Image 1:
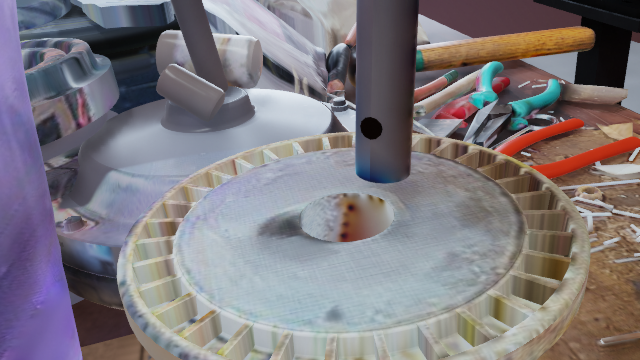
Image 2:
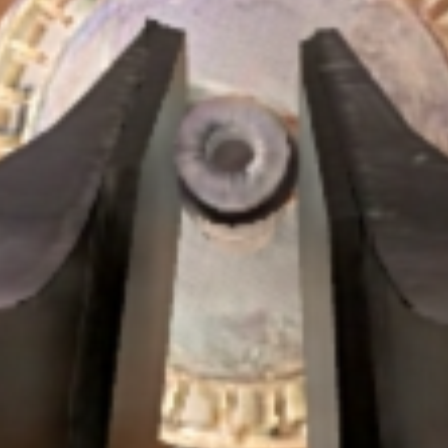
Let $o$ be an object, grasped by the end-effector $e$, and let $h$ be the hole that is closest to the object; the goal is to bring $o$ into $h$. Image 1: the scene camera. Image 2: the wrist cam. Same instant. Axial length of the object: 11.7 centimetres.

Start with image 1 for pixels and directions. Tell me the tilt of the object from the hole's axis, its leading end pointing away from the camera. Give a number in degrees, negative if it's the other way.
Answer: -3
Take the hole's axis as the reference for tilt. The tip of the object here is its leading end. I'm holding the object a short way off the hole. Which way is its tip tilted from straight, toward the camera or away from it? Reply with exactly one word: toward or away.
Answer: toward
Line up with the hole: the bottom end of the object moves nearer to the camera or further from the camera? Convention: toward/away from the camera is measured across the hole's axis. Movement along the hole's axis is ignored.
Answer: further
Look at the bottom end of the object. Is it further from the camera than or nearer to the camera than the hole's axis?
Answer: nearer
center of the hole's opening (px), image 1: (346, 215)
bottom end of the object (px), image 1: (382, 172)
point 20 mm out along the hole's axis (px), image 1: (341, 151)
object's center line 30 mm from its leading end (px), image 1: (386, 54)
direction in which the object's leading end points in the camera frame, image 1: [0.02, 0.91, 0.41]
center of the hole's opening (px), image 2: (247, 158)
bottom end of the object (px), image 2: (239, 219)
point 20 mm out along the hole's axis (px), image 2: (239, 145)
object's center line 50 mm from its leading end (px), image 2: (237, 199)
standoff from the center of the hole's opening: 18.0 mm
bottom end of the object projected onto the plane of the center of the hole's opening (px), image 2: (247, 226)
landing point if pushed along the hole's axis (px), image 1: (385, 233)
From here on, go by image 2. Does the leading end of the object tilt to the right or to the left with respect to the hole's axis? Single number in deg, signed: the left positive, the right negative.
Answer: 5
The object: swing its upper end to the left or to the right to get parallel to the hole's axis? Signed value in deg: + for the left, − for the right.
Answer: 5
